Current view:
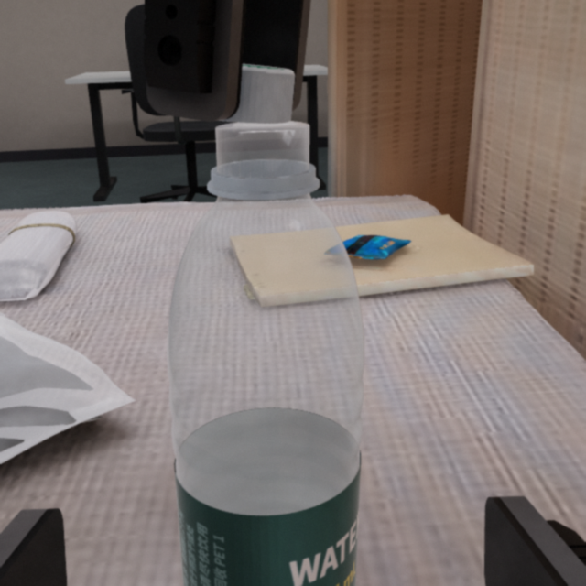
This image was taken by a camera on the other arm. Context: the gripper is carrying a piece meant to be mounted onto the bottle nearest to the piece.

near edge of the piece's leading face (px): (231, 122)
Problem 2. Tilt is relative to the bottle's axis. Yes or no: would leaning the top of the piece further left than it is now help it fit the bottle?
yes
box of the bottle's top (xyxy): [215, 120, 309, 132]
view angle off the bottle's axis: 83°
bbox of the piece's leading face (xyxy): [173, 109, 291, 123]
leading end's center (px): (232, 115)
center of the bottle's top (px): (262, 126)
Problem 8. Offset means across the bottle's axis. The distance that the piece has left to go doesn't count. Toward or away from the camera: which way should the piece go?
Away from the camera
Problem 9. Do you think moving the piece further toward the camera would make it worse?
Yes
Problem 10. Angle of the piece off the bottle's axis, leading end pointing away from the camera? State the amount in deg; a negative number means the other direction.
-1
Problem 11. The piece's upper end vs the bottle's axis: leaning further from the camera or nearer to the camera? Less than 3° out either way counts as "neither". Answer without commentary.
neither
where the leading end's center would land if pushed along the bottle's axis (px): (233, 130)
